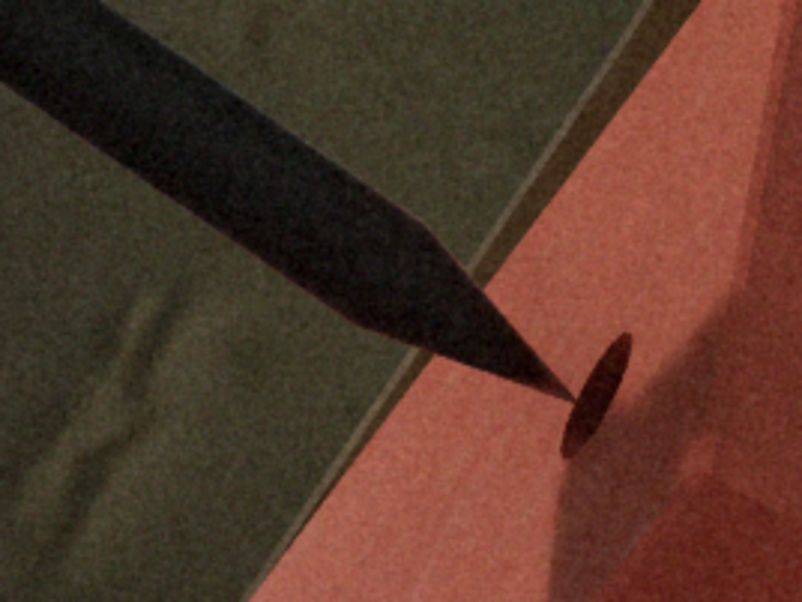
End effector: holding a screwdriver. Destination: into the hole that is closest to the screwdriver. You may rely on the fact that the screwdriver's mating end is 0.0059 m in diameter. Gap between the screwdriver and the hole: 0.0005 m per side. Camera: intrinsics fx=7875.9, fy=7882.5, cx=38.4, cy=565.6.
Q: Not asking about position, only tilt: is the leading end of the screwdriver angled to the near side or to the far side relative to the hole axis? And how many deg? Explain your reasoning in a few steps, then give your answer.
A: If it were straight, the screwdriver would be seen about 77° from end-on
It's seen about 70° from end-on
Its back end leans 77 - 70 = 7° to the near side, so its leading end points to the far side
Final answer: far side, 7 degrees
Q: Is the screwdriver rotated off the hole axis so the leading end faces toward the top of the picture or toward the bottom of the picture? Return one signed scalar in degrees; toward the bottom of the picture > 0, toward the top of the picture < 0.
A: 7
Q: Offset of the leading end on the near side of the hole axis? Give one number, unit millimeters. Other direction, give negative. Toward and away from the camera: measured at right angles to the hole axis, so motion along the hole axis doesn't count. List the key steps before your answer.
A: Leading end at (583, 407), hole at (596, 396)
Gap along the axis ≈ 0.4 mm
Pushed straight in, it lands at (589, 410)
Its miss has a component of 0.9 px to the near side
Scale that way ≈ 4.79 px/mm
Offset = 0.9 / 4.79 = 0.2 mm
Final answer: 0.2
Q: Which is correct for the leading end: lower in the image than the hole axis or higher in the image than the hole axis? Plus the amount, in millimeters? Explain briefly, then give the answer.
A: Leading end at (583, 407), hole at (596, 396)
Gap along the axis ≈ 0.4 mm
Pushed straight in, it lands at (589, 410)
Its miss has a component of 15.9 px toward the bottom of the picture
Scale that way ≈ 20.78 px/mm
Offset = 15.9 / 20.78 = 0.8 mm
Final answer: lower, 0.8 mm
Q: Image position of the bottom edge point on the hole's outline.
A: (563, 460)
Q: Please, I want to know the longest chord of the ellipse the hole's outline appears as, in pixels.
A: 142 px
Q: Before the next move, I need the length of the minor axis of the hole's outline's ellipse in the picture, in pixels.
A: 33 px
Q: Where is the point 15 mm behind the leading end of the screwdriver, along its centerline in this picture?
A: (338, 239)
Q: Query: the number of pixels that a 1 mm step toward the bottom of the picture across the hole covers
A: 20.8
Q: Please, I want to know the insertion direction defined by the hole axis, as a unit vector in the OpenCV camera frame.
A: [0.88, 0.44, 0.18]
